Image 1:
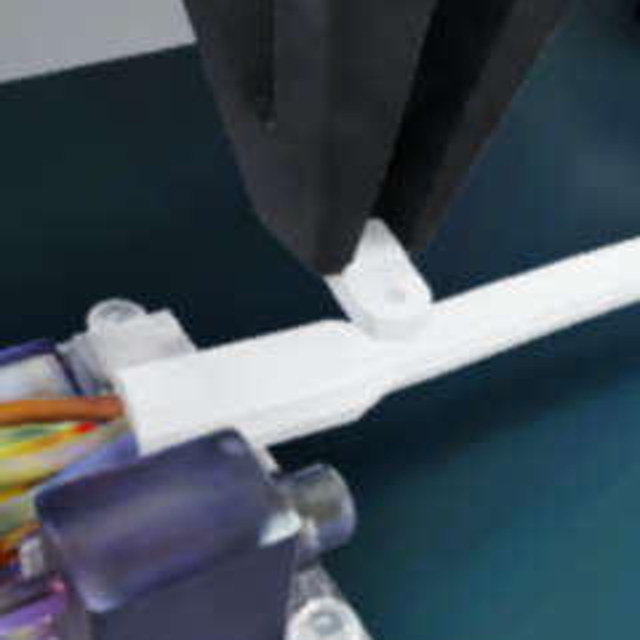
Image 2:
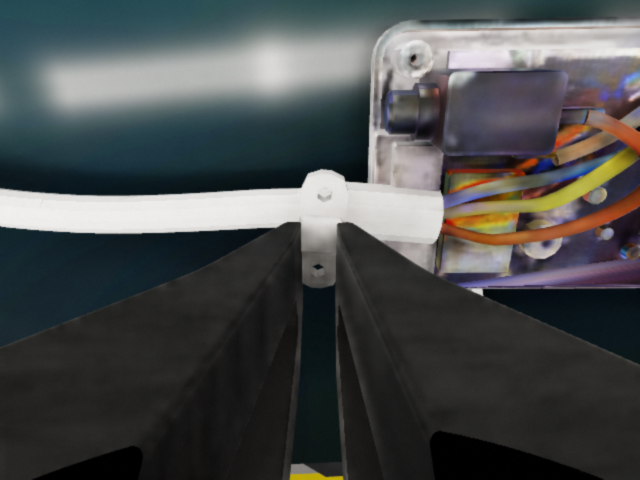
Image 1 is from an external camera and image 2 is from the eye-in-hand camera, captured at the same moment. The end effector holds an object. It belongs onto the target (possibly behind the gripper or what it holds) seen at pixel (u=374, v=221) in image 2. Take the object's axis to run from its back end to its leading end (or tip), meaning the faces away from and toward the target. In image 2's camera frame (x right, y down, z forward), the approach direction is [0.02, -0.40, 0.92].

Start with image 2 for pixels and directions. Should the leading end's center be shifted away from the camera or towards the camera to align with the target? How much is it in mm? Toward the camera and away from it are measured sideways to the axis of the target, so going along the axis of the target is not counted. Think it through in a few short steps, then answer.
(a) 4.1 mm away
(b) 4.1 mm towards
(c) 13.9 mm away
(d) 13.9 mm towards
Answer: Image 2: leading end at (321, 227), target at (374, 221)
Image 1: leading end at (359, 273), target at (250, 356)
Let g be the gap along the axis, d the offset away from image 2's camera, and s the offset to the right in image 2
s ≈ -10.2 mm
In image 2 it looks -1.5 mm out along the axis: 0.37 g + 0.92 d + 0.15 s = -1.5
In image 1 it looks 9.4 mm out along the axis: 0.72 g + 0.55 d - 0.42 s = 9.4
Solving: g = 10.2 mm, d = -4.1 mm
Answer: a
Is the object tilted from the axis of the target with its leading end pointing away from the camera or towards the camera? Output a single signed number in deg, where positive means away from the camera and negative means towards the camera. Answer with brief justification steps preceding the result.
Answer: If it were straight, the object would be seen about 22° from end-on
It's seen about 21° from end-on
Its back end leans 22 - 21 = 1° towards the camera, so its leading end points away from the camera
Answer: 1
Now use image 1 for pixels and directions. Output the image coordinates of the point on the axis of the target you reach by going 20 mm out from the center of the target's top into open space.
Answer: (260, 204)
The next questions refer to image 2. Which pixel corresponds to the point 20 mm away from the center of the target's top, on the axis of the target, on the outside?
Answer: (387, 265)
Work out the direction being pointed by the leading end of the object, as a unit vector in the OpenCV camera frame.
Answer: [0.02, -0.38, 0.93]
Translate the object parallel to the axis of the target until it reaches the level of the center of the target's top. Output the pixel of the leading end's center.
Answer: (322, 209)
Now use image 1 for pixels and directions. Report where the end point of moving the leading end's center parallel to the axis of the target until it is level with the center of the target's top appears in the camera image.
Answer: (348, 344)
